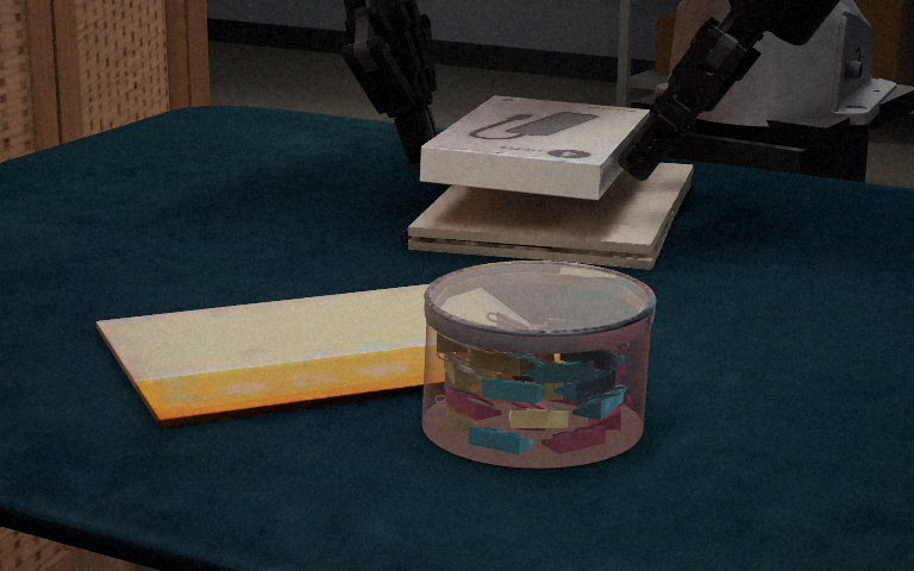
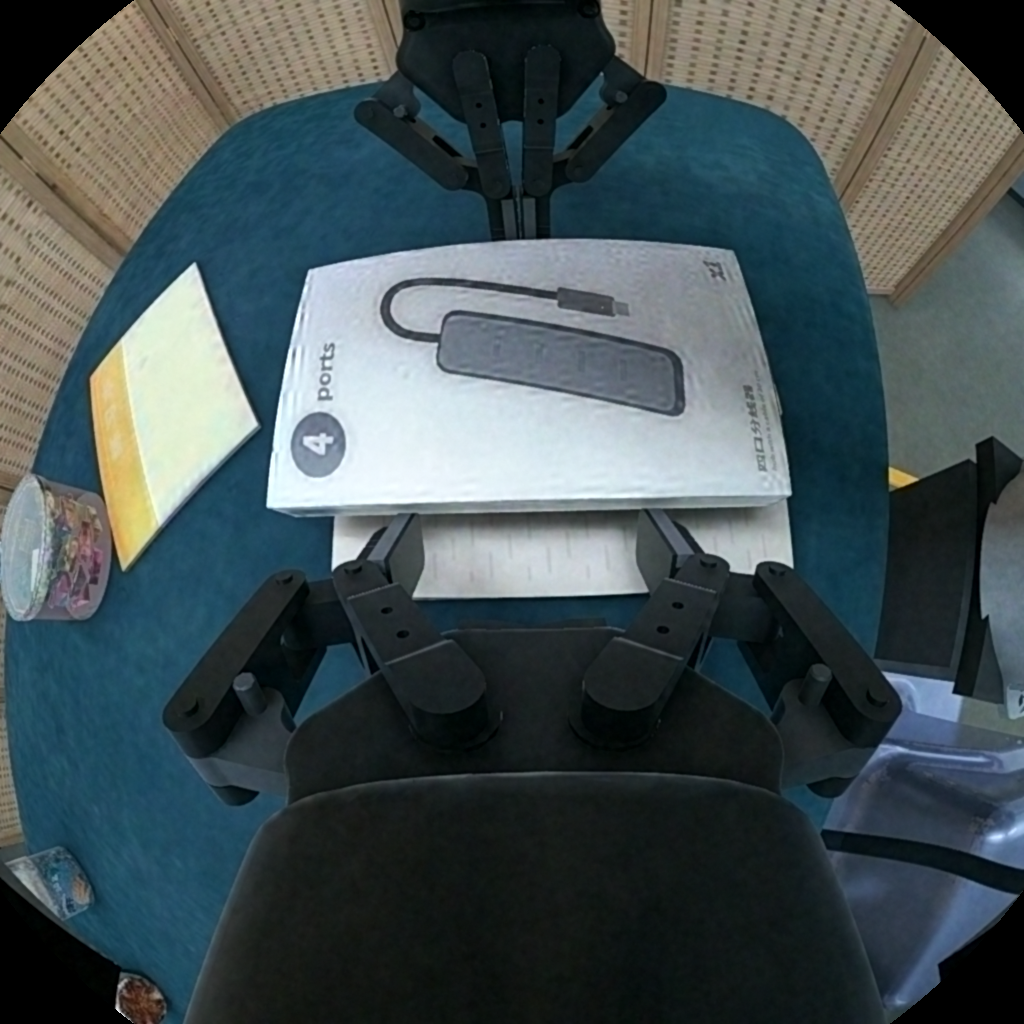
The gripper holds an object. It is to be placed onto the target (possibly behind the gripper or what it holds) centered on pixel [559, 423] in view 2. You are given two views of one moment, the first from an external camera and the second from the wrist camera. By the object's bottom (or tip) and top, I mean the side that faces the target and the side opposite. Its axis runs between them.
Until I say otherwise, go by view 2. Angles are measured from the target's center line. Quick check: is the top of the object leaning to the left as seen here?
No.

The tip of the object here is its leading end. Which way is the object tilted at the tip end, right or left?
Left

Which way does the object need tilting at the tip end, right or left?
Right

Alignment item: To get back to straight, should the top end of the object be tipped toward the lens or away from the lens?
The top end should be tipped 2° away from the lens.

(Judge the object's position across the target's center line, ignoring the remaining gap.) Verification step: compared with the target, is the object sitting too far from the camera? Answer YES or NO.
YES

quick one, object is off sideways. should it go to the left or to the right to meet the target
to the right

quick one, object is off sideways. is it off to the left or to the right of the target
to the left
